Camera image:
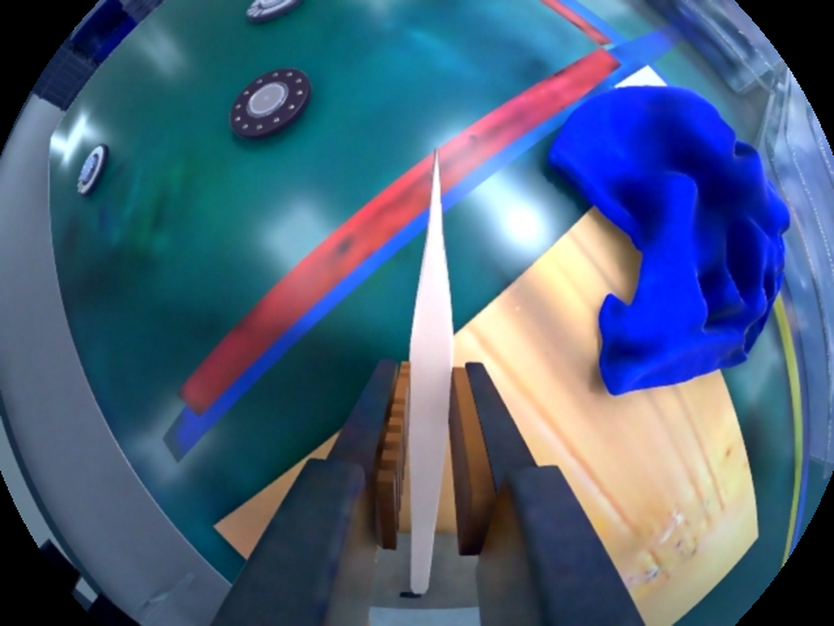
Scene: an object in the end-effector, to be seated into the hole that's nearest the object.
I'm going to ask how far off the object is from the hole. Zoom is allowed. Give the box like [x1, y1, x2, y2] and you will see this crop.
[360, 486, 500, 626]
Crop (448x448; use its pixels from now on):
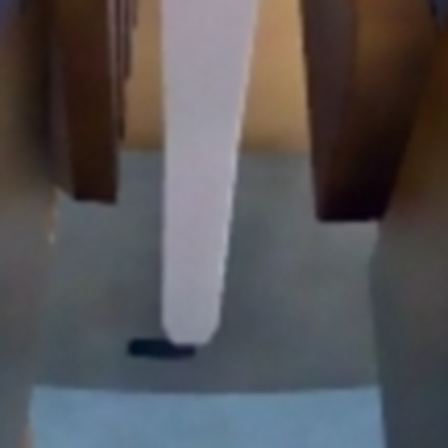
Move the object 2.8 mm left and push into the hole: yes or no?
Yes. It's already straight, so go ahead.
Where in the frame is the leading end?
(189, 338)
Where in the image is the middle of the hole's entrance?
(161, 349)
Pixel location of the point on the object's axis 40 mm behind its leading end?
(208, 41)
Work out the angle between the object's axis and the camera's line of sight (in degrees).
39°
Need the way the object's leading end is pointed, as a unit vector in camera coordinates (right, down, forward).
[-0.04, 1.00, -0.02]
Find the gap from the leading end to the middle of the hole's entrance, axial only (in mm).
1.8 mm
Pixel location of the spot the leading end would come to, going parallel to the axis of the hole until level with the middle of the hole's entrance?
(188, 347)
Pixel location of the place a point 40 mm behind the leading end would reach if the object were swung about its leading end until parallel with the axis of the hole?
(207, 46)
